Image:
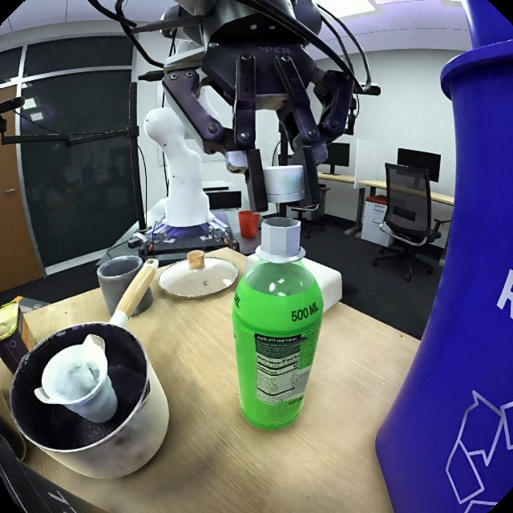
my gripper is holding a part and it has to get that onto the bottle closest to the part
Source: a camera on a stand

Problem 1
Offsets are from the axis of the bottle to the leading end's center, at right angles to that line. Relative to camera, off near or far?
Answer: Far
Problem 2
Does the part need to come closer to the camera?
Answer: Yes.
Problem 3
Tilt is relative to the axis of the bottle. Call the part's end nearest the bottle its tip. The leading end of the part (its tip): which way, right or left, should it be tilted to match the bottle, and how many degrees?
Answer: Left, 5°
